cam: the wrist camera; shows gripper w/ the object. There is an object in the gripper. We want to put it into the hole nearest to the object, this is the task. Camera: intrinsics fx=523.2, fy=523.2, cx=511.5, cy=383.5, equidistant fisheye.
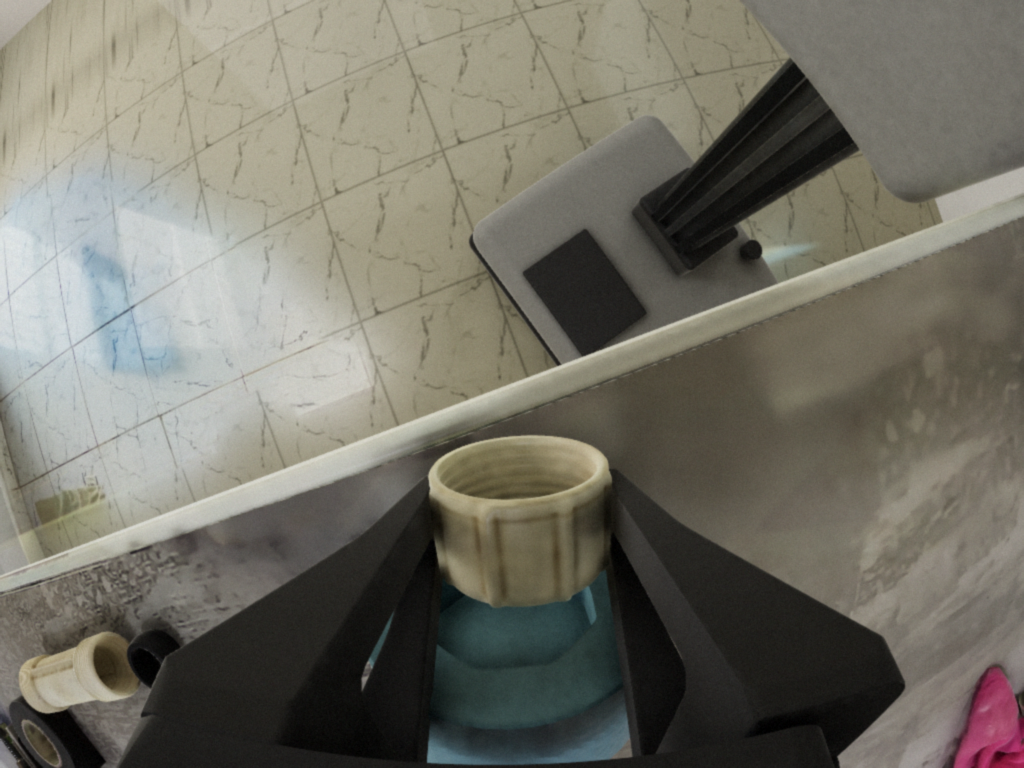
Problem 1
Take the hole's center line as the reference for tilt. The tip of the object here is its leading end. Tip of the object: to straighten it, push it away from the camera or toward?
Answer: Away

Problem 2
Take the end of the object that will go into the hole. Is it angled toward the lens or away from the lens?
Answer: Toward the lens

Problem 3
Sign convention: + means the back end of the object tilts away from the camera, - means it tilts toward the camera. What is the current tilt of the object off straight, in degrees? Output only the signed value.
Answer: +6.9

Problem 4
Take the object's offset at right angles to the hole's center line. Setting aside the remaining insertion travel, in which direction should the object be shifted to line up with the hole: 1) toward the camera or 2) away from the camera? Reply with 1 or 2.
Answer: 2

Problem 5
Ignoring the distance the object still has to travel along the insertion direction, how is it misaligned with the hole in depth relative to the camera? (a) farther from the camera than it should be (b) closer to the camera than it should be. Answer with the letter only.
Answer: b

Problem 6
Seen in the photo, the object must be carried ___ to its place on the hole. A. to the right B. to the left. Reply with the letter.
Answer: B

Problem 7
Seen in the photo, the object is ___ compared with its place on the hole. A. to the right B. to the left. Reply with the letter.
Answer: A
